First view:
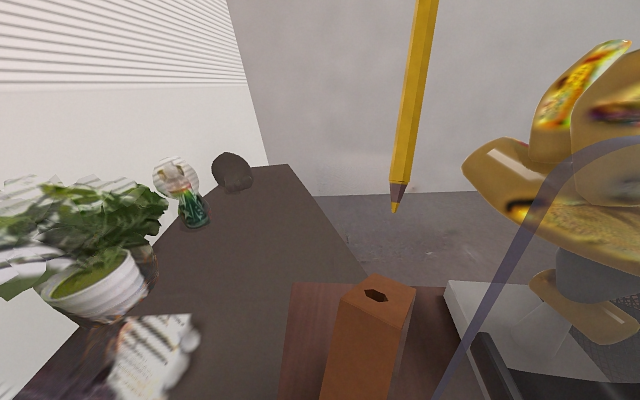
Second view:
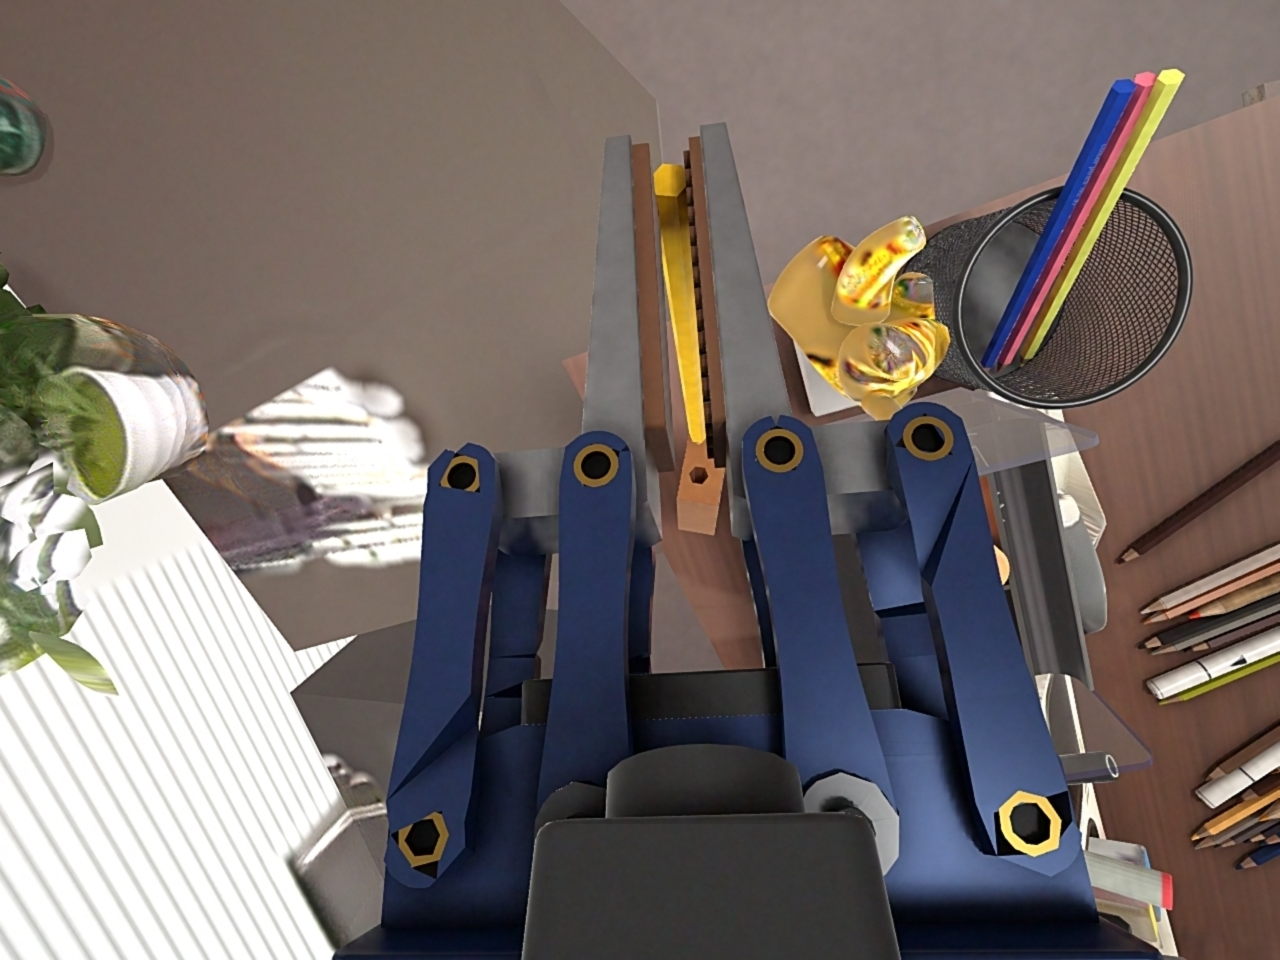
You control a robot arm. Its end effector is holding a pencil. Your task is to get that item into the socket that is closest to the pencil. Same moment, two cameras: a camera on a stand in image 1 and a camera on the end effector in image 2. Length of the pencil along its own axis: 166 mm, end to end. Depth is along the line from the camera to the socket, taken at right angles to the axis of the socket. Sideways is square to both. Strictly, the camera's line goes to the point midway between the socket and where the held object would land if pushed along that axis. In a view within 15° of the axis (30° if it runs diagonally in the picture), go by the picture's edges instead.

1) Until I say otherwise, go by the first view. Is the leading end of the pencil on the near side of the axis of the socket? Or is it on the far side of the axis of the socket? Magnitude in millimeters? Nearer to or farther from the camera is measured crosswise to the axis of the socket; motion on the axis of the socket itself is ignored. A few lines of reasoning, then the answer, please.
The first view: leading end at [393, 212], socket at [375, 295]
The second view: leading end at [699, 443], socket at [698, 475]
Let g be the gap along the axis, d the offset away from the first view's camera, and s the offset to the right in the first view
s ≈ 0.0 mm
In the first view it looks 30.0 mm out along the axis: 0.92 g + 0.39 d = 30.0
In the second view it looks 13.7 mm out along the axis: 0.34 g + 0.94 d + 0.07 s = 13.7
Solving: g = 31.2 mm, d = 3.3 mm
So: 3.3 mm to the far side
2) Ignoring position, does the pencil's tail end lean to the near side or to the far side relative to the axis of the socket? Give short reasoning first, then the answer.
Leading end at [393, 212]
50 mm back along its center line: [415, 74]
If it were straight, that would be at [421, 82]
The difference has a component of 9.5 px to the near side
At about 1.79 px/mm, that's 9.5 / 1.79 = 5.3 mm
Its tail end leans asin(5.3 / 50) = 6° that way, so its leading end points to the far side
So: Near side
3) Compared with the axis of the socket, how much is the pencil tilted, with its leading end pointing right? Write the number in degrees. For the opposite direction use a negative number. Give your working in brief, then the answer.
Leading end at [393, 212]
50 mm back along its center line: [415, 74]
If it were straight, that would be at [421, 82]
The difference has a component of 7.8 px left
At about 3.01 px/mm, that's 7.8 / 3.01 = 2.6 mm
Its tail end leans asin(2.6 / 50) = 3° that way, so its leading end points right
So: 3
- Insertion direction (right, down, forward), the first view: [-0.20, 0.98, 0.02]
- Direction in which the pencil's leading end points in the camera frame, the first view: [-0.12, 0.99, 0.10]
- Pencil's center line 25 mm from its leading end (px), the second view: [697, 424]
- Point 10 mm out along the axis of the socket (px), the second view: [699, 467]
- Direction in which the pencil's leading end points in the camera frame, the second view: [0.12, 0.23, 0.97]
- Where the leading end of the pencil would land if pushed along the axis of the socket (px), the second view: [698, 468]
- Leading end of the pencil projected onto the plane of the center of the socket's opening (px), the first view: [376, 291]
